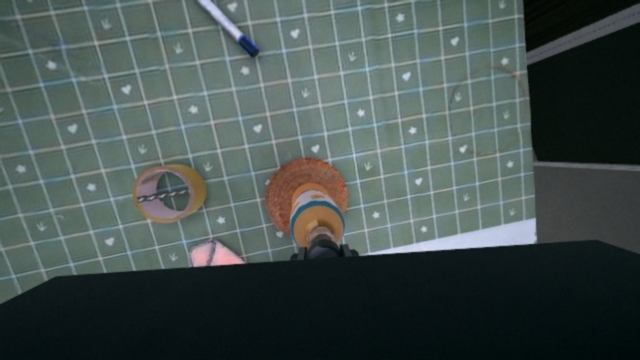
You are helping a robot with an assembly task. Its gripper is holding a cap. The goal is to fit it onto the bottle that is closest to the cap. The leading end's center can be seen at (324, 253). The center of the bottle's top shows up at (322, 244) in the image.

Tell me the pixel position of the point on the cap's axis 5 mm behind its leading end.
(324, 256)

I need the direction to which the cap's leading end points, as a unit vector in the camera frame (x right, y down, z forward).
[-0.03, -0.14, 0.99]

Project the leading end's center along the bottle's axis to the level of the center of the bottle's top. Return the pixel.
(323, 251)

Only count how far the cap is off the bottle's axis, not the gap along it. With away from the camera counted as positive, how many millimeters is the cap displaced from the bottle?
6.4 mm

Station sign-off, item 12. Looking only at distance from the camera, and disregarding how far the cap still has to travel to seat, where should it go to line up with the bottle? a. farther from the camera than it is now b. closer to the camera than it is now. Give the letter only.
b

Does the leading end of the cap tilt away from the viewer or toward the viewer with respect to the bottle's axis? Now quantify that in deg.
0°

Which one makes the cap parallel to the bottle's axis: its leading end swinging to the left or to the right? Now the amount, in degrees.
Left, 4°
